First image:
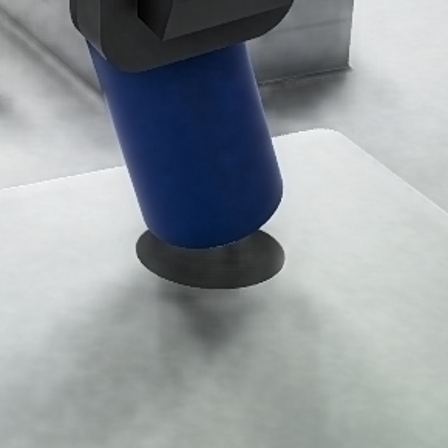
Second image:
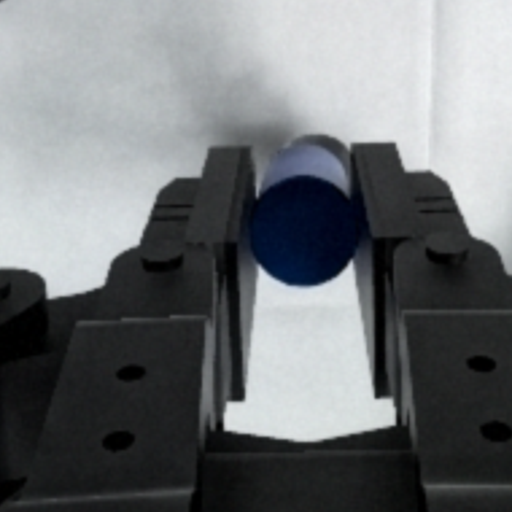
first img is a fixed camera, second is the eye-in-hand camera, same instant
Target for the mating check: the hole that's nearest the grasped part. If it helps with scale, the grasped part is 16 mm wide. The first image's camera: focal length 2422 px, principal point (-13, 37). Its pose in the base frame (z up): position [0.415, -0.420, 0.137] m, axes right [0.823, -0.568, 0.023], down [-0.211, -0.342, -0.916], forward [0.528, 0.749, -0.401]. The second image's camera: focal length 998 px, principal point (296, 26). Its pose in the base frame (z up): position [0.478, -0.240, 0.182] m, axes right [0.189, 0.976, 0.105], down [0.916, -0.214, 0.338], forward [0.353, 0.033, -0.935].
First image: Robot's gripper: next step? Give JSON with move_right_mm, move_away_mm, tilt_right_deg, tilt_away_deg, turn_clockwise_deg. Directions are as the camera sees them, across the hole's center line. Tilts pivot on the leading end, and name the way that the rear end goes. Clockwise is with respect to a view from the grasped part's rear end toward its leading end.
{"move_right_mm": 0.1, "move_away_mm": 3.0, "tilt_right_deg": 15, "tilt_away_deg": 17, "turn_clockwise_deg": 0}
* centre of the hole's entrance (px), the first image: (210, 251)
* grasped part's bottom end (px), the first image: (213, 200)
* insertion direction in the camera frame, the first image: [-0.02, 0.92, 0.40]
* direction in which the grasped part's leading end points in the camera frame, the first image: [0.27, 0.75, 0.60]
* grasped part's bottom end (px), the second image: (305, 185)
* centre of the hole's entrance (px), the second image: (313, 172)
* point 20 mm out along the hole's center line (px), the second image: (326, 224)
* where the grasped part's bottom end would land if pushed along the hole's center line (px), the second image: (300, 166)
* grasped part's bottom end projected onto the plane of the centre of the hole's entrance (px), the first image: (208, 264)
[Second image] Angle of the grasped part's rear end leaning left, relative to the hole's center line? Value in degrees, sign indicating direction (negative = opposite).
2
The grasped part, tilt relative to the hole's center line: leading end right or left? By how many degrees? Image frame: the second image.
right, 2°
